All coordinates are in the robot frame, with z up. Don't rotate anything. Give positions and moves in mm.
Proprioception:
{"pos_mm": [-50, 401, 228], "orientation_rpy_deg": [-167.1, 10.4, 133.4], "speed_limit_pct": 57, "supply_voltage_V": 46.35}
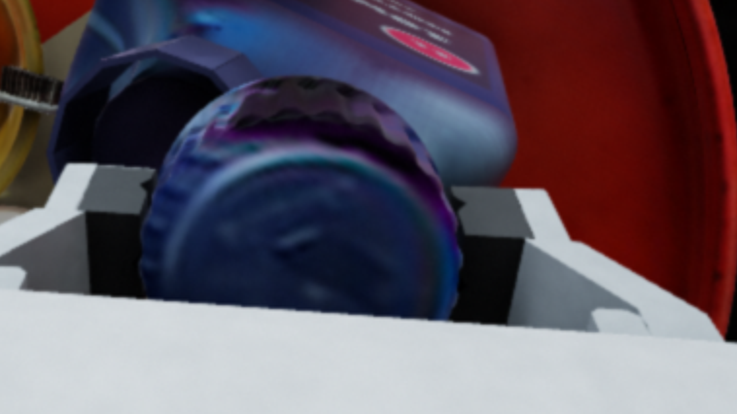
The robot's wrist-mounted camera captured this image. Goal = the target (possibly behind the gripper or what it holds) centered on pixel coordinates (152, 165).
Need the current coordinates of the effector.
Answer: [-50, 401, 228]
